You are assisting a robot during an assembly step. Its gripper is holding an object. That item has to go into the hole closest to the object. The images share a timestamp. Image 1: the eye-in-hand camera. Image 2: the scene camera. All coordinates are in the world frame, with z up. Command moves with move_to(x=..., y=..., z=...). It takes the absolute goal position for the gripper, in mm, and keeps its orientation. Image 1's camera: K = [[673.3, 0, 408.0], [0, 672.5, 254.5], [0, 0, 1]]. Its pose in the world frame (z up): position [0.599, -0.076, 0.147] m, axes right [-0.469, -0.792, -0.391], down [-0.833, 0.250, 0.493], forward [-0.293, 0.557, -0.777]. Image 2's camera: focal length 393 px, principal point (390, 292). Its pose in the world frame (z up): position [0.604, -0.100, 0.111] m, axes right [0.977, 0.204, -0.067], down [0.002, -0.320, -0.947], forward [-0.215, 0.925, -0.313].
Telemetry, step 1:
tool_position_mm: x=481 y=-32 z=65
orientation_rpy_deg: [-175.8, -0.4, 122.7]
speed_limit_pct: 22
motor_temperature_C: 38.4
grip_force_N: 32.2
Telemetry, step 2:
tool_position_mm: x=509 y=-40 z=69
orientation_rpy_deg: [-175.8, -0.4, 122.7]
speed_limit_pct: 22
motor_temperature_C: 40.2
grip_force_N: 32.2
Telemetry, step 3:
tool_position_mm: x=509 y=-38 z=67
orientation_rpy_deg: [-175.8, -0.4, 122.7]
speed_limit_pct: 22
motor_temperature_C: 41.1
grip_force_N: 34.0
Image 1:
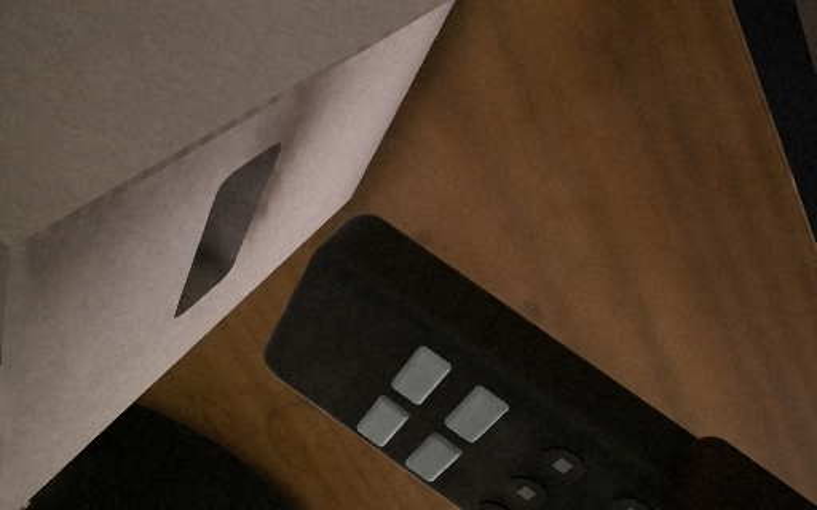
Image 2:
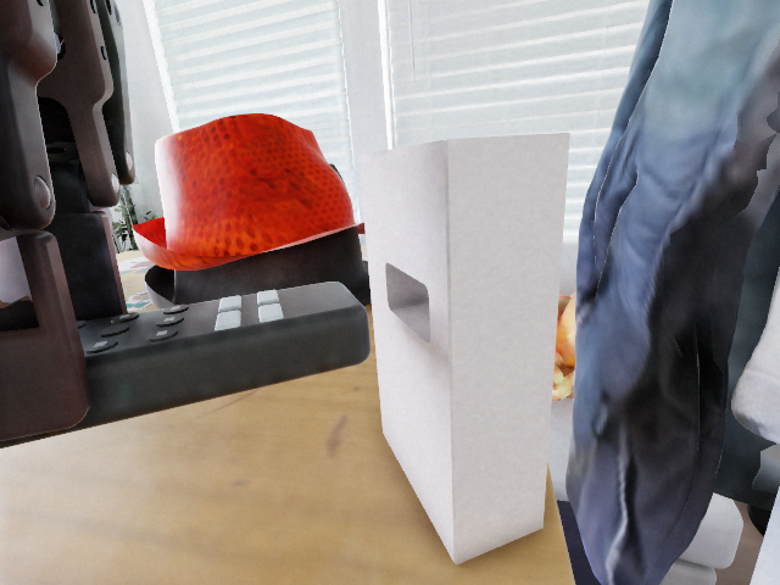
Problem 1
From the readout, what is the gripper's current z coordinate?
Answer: 67 mm
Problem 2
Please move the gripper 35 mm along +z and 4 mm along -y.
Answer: move_to(x=509, y=-42, z=102)
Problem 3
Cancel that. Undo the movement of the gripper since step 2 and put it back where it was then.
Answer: move_to(x=509, y=-40, z=69)
